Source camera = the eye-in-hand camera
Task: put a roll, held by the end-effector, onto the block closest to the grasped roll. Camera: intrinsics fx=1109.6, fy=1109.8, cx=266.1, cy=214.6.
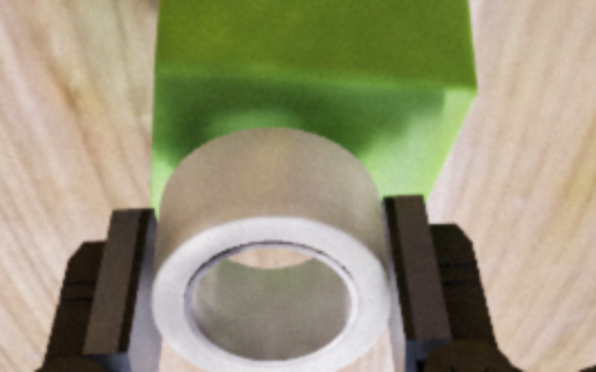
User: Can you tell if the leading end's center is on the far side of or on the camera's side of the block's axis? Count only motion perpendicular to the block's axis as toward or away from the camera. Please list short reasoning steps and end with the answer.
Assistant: Leading end at [270, 214], block at [298, 167]
Gap along the axis ≈ 11.7 mm
Pushed straight on, it lands at [270, 159]
Its miss has a component of 7.6 px towards the camera
Scale that way ≈ 2.87 px/mm
Offset = 7.6 / 2.87 = 2.6 mm
Answer: Camera's side

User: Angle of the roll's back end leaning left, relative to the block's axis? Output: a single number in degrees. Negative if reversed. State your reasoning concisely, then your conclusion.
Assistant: Leading end at [270, 214]
20 mm back along its center line: [271, 294]
If it were straight, that would be at [269, 317]
The difference has a component of 2.3 px right
At about 5.96 px/mm, that's 2.3 / 5.96 = 0.4 mm
Its back end leans asin(0.4 / 20) = 1° that way, so its leading end points left
Answer: -1

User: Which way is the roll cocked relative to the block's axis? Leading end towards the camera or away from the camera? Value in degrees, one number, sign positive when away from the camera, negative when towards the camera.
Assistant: 20

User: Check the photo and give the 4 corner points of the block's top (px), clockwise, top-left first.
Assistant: [153, 69], [482, 93], [411, 242], [148, 227]

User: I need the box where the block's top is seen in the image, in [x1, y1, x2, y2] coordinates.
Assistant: [148, 69, 482, 242]

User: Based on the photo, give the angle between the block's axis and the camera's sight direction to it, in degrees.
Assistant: 58°
